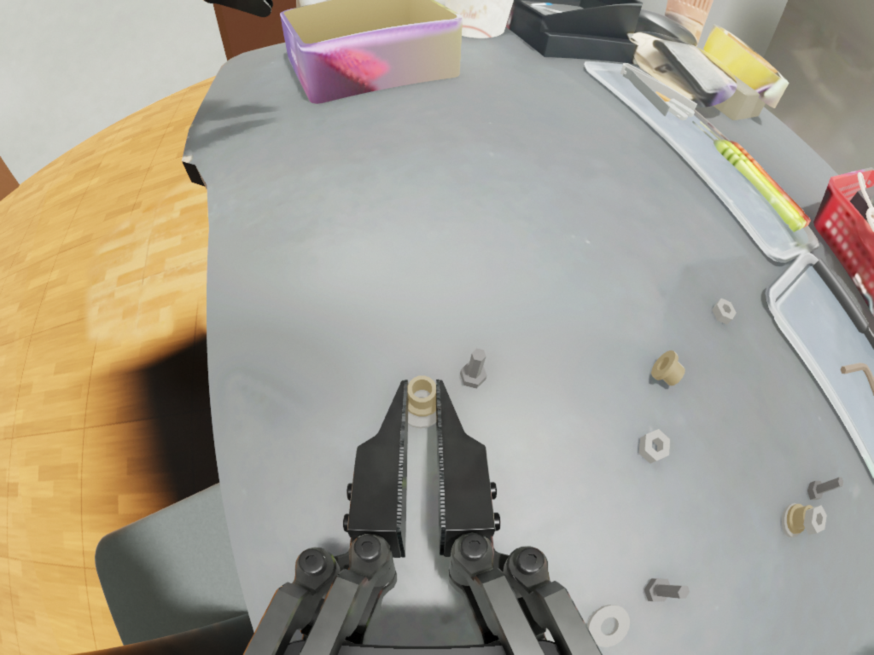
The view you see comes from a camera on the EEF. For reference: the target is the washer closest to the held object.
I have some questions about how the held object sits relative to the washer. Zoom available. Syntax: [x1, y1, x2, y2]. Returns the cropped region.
[360, 350, 470, 460]
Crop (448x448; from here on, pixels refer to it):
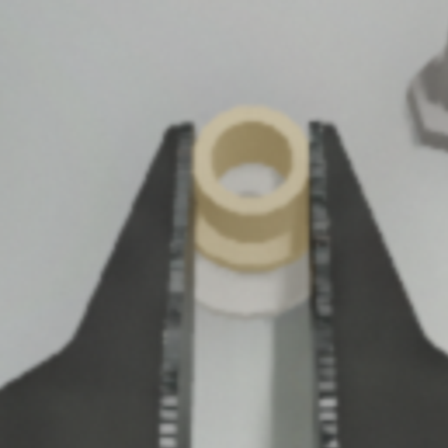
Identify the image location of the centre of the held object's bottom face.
(252, 199)
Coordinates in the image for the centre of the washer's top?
(246, 228)
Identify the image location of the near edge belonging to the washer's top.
(246, 314)
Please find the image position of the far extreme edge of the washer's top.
(245, 144)
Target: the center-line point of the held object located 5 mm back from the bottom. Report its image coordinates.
(252, 177)
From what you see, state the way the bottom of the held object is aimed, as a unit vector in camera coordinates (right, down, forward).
[-0.03, 0.53, 0.85]
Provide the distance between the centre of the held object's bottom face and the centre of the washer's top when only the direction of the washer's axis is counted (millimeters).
1.4
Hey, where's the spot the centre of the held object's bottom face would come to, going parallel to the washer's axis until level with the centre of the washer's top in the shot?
(252, 204)
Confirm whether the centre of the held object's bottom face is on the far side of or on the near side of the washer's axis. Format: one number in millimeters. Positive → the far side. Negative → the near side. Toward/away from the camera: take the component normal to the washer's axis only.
2.2
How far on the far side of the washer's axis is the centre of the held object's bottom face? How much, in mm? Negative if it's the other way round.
2.2
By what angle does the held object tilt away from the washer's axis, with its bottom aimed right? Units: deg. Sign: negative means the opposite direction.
0
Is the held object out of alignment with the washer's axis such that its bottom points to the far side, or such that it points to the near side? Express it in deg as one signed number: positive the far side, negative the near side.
-2
